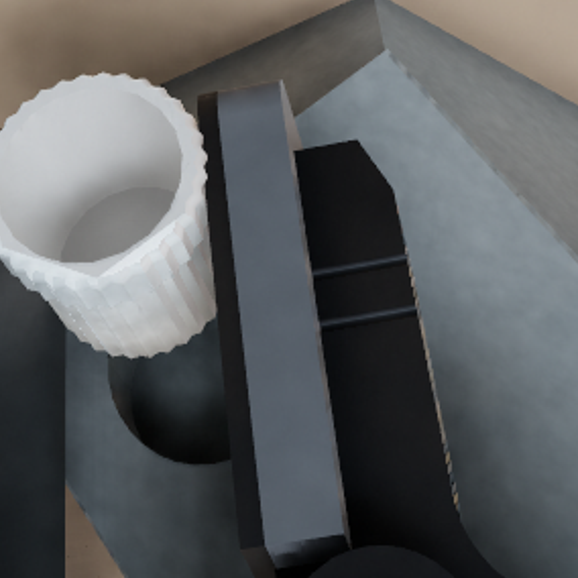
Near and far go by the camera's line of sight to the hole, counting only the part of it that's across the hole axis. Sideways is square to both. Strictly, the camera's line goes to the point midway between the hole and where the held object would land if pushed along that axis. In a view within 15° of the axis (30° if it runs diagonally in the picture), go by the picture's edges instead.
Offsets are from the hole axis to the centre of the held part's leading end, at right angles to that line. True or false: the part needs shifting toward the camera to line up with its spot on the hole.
True
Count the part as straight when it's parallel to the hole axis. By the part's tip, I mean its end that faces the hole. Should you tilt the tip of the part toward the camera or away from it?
away
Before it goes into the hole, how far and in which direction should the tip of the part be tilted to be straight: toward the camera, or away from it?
7° away from the camera
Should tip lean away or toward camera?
away
